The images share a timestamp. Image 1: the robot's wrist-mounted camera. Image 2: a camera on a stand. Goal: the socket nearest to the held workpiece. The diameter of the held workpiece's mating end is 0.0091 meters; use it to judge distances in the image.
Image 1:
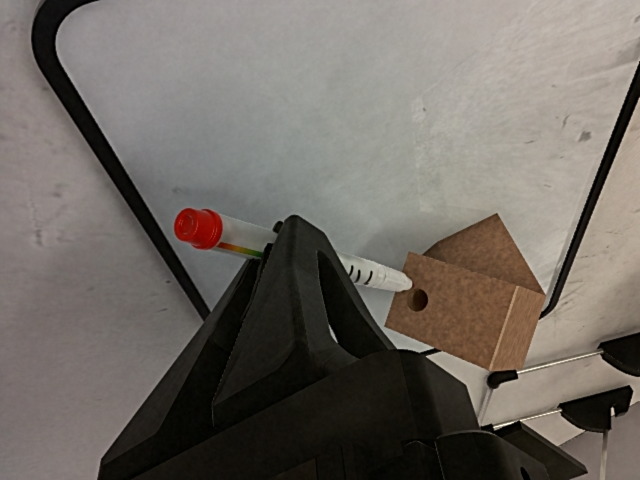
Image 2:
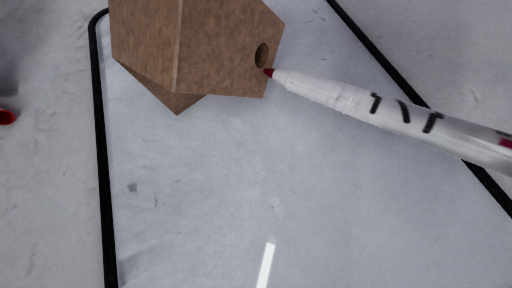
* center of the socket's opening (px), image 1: x=417, y=300
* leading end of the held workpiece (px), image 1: x=413, y=285
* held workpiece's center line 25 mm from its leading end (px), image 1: x=386, y=278
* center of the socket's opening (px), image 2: x=261, y=56
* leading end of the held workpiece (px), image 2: x=263, y=70
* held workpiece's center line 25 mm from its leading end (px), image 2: x=314, y=88
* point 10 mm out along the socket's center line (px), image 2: x=281, y=61
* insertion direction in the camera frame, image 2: [-0.77, -0.46, 0.44]
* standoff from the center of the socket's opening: 0.8 mm
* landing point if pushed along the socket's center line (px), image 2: x=262, y=70
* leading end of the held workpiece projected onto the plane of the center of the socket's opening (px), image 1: x=414, y=285
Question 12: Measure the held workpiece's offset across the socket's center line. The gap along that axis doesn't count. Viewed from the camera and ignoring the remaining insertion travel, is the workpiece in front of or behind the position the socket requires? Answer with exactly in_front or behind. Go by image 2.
behind
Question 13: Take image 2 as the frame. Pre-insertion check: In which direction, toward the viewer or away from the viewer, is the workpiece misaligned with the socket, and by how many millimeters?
Away from the viewer, 3.1 mm
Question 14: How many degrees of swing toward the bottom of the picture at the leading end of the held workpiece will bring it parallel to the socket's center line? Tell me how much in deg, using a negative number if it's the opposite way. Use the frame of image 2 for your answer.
0.7
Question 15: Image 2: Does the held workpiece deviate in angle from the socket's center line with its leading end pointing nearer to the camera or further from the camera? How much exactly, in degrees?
further, 0.7°
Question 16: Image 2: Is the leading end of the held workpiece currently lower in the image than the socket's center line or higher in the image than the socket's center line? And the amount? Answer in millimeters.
lower, 5.3 mm
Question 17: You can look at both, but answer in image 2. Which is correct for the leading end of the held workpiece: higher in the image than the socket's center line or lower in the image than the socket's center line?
lower
